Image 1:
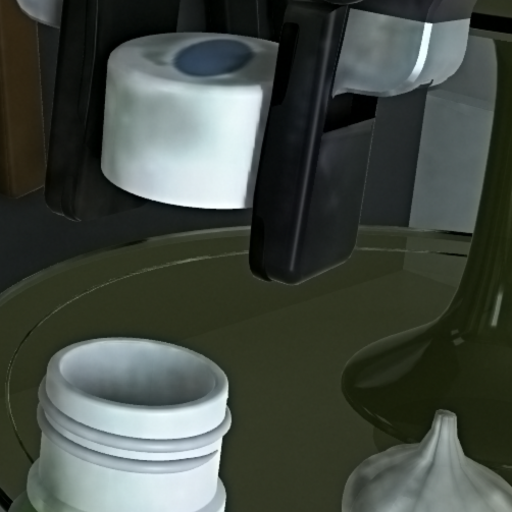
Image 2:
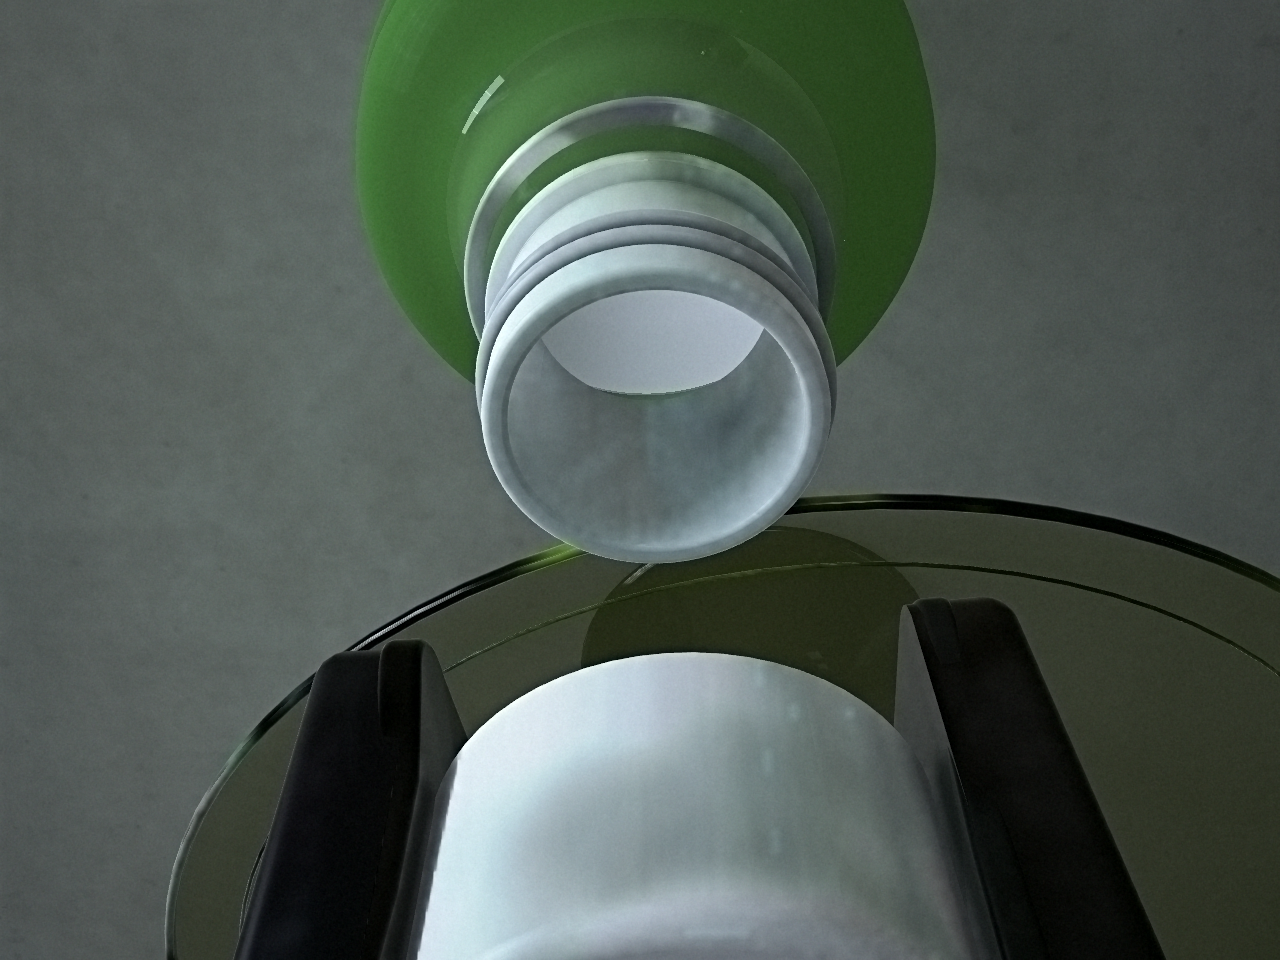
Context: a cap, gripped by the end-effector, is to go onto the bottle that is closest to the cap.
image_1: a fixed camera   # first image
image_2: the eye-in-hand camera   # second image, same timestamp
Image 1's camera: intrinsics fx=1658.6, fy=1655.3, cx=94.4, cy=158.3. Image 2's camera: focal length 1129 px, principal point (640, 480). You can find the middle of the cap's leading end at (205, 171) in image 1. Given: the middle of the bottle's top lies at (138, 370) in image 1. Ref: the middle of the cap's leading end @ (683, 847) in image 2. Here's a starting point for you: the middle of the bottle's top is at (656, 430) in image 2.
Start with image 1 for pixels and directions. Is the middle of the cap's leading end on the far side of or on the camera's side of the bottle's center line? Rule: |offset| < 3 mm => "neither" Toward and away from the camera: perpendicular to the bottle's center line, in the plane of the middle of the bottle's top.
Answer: far side

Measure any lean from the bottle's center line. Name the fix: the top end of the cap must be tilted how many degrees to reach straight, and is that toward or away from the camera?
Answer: 4 degrees away from the camera

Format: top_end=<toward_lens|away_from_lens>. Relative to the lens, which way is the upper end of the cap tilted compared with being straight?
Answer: top_end=toward_lens

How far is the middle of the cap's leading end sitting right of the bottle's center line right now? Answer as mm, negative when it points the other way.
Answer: 6.8

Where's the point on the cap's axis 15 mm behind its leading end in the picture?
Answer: (212, 70)

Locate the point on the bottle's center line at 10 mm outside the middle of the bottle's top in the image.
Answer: (144, 304)

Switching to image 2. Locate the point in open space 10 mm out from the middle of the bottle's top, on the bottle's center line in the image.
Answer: (661, 510)

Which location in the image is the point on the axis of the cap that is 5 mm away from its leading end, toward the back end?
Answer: (686, 918)

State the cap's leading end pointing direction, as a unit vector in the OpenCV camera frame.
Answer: [-0.01, -0.51, 0.86]

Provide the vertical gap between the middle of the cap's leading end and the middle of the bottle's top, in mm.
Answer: 27.2 mm

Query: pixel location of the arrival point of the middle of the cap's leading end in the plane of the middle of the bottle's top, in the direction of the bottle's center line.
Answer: (665, 563)

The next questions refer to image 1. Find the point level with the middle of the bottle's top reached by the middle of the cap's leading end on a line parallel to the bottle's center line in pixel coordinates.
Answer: (187, 348)

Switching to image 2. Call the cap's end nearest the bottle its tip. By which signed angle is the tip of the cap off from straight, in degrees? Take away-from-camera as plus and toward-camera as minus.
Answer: +4°

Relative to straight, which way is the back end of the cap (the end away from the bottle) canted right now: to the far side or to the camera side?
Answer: Camera side
